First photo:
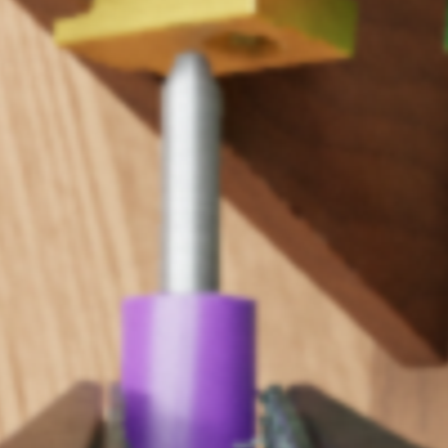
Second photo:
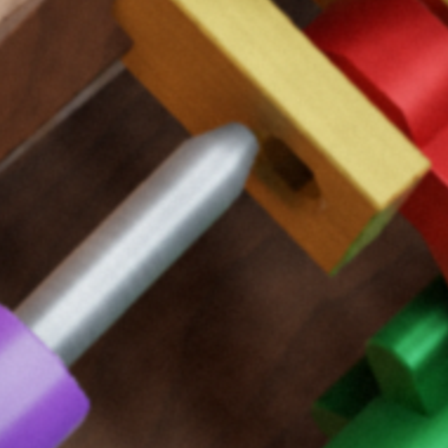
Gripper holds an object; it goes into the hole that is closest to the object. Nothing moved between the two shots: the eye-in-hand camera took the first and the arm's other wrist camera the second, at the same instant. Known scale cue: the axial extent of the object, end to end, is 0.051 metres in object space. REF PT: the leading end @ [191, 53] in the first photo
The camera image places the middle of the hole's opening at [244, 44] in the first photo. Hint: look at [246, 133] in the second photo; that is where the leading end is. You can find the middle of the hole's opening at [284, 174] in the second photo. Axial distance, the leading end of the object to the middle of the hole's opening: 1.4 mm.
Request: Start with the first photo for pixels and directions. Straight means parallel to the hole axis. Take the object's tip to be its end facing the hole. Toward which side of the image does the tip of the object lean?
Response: Left

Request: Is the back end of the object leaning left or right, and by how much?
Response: Right, 5°

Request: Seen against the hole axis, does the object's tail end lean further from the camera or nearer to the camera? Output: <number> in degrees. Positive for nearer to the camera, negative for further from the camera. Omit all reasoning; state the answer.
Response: -1

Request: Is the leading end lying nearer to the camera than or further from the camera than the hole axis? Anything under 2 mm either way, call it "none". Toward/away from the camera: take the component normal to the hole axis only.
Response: none
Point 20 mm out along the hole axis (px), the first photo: [226, 239]
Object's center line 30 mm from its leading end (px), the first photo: [188, 353]
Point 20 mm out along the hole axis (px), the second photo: [106, 332]
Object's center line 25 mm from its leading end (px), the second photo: [26, 353]
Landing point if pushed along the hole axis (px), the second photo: [259, 123]
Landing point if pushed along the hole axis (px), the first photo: [193, 40]

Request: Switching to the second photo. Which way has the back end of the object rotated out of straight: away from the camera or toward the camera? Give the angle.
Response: Away from the camera, 4°
